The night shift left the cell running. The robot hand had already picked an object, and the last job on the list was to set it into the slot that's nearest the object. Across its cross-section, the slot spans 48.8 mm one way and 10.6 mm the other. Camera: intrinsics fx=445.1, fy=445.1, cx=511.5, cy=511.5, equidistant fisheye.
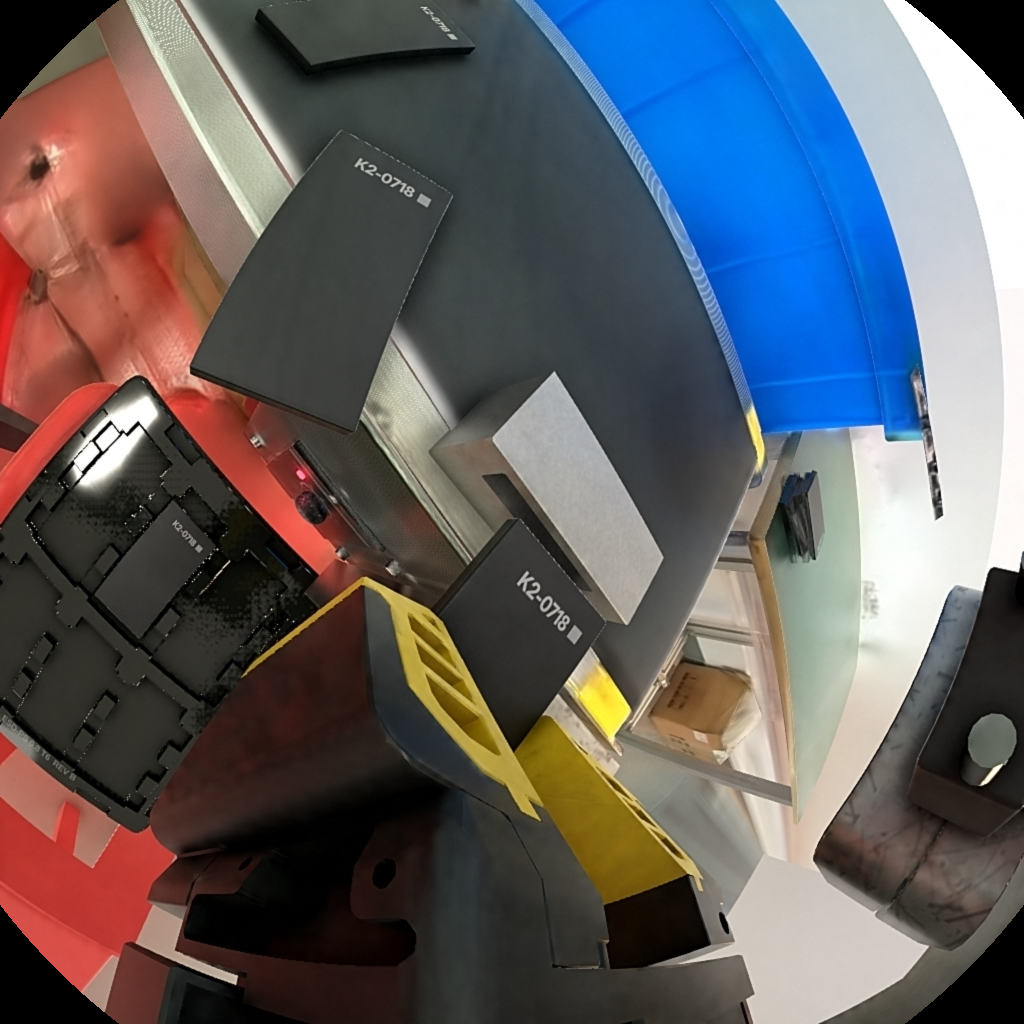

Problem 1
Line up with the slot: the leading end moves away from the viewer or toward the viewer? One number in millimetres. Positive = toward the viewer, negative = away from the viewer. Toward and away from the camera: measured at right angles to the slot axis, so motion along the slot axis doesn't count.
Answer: 0.3
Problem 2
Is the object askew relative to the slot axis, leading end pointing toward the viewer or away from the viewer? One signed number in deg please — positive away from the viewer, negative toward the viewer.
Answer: -2
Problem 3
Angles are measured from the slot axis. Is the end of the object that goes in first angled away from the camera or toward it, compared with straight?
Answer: toward
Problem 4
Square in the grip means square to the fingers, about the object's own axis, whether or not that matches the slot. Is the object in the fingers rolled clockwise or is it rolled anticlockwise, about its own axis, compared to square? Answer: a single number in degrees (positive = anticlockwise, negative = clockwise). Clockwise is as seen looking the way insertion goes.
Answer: 1
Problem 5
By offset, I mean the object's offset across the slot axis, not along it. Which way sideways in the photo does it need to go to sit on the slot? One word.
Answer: left
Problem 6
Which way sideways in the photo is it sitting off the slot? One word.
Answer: right
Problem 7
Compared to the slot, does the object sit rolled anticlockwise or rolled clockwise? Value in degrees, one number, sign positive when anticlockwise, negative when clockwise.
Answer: 6
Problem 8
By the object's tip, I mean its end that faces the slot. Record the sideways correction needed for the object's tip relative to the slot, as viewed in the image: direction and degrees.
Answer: Left, 2°
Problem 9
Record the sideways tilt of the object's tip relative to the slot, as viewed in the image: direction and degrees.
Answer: Right, 2°
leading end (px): (561, 573)
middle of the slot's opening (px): (540, 537)
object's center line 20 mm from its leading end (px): (518, 629)
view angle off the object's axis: 69°
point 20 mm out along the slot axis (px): (501, 592)
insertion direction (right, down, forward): [0.56, -0.71, 0.43]
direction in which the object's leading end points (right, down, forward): [0.59, -0.70, 0.40]
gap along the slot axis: 5.5 mm
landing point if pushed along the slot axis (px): (570, 559)
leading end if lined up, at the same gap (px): (530, 552)
